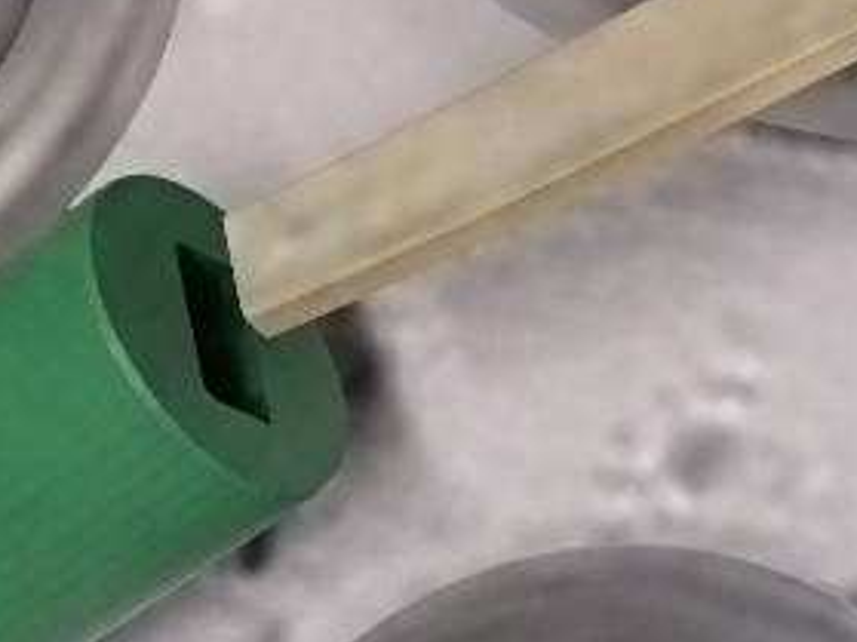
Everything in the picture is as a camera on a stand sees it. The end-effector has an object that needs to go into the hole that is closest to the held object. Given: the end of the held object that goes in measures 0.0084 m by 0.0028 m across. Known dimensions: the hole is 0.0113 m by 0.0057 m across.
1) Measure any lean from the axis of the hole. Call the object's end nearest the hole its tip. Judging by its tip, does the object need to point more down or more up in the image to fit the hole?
down
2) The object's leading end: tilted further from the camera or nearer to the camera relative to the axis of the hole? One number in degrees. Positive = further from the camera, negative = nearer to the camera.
-9
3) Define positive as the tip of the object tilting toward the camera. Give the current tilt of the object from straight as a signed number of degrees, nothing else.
9
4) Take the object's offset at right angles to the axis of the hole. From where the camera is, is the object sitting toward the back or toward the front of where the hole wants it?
front
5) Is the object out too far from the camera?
No
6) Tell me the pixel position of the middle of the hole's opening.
(222, 331)
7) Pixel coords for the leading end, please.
(244, 275)
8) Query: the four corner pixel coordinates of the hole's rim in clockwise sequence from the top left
(173, 237), (238, 272), (273, 426), (205, 394)
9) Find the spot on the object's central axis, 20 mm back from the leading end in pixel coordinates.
(554, 121)
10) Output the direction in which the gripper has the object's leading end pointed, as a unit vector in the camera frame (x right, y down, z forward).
[-0.87, 0.43, 0.23]
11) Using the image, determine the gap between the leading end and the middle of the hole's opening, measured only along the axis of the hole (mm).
4.1 mm
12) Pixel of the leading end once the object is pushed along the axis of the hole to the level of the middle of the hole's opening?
(191, 313)
